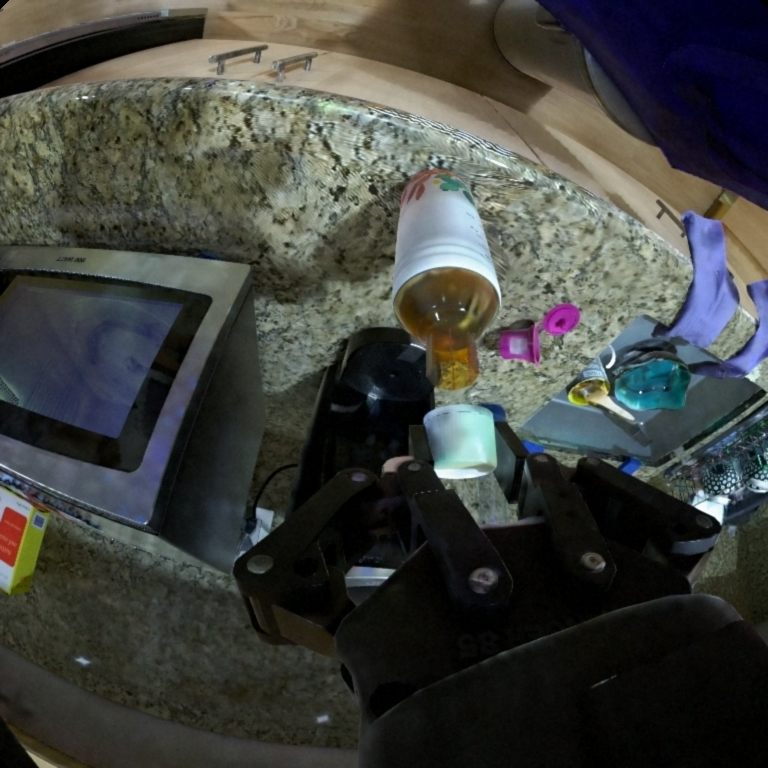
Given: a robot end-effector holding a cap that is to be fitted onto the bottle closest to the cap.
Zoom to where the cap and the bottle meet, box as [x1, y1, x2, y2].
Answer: [360, 250, 590, 480]
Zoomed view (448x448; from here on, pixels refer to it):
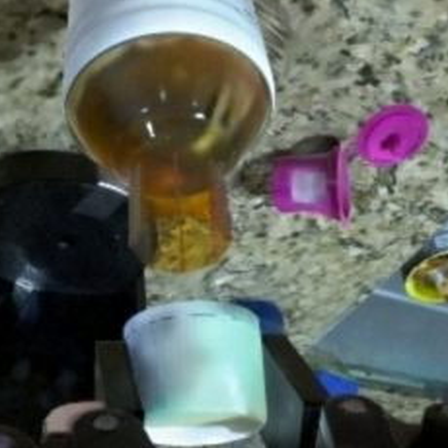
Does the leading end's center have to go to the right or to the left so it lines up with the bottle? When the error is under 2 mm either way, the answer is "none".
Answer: none
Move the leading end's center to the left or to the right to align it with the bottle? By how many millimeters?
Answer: Left, 1.5 mm
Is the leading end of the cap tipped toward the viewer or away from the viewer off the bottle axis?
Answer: Toward
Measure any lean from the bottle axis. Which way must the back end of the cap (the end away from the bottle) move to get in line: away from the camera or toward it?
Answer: Toward it
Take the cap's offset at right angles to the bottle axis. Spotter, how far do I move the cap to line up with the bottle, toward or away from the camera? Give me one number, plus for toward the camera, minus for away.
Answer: -3.8 mm
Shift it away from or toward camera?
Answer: Away
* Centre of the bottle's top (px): [180, 244]
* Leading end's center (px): [191, 328]
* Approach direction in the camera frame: [0.07, -0.81, 0.59]
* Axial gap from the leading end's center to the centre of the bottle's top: 27.5 mm
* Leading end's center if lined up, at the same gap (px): [185, 336]
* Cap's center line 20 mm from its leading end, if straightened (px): [194, 406]
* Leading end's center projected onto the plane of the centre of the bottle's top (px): [186, 234]
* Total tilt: 8 deg
